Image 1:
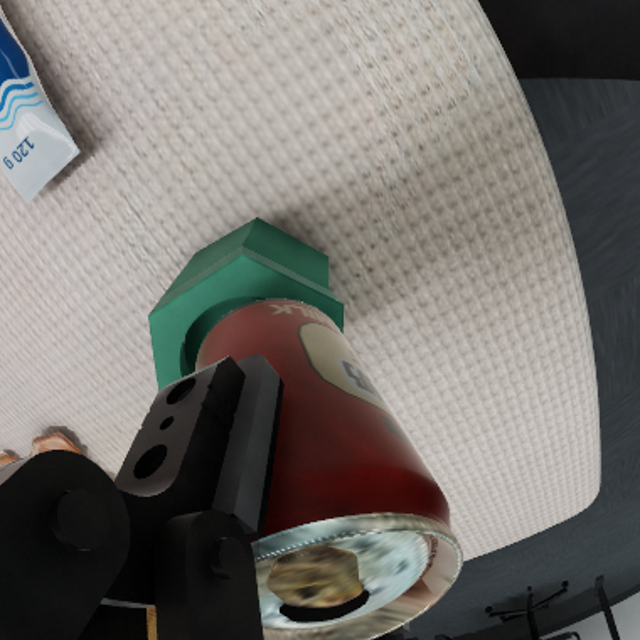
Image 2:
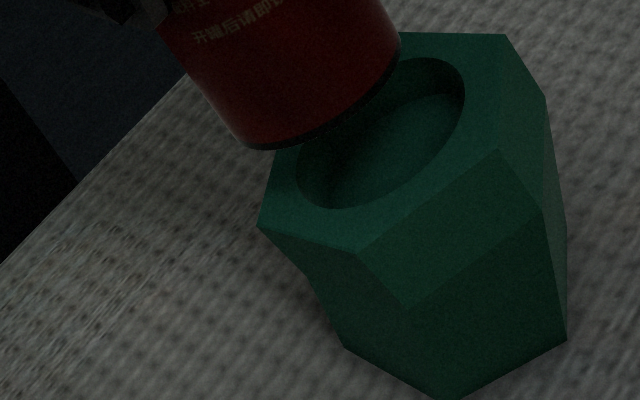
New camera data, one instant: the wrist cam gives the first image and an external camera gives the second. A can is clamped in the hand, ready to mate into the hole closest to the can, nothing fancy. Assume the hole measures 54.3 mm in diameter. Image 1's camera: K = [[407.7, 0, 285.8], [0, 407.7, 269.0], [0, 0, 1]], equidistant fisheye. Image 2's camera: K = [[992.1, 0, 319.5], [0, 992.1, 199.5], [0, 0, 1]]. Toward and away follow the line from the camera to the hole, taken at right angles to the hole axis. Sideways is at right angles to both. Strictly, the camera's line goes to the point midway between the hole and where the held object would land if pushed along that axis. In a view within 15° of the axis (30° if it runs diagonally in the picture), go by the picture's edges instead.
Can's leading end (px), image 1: (273, 369)
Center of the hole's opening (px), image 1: (249, 364)
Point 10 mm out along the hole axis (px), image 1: (250, 374)
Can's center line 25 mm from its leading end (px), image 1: (283, 412)
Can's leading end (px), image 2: (314, 84)
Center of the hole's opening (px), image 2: (376, 130)
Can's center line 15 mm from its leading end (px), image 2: (287, 41)
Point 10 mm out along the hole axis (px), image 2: (357, 106)
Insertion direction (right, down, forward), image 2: [0.56, 0.61, 0.56]
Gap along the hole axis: 18.9 mm
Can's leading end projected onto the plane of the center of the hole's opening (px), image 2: (352, 129)
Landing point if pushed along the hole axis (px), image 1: (269, 349)

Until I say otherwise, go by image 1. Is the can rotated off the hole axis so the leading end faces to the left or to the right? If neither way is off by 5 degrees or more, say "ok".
ok

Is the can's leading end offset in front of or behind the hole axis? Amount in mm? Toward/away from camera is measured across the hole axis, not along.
In front, 4.9 mm

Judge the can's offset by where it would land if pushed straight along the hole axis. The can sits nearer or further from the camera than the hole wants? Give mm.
Nearer, 4.9 mm.

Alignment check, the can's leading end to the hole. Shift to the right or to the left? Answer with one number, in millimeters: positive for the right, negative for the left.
-8.3

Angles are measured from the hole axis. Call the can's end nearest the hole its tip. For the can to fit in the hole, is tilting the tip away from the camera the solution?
Yes

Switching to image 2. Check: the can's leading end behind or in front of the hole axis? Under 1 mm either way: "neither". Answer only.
Behind
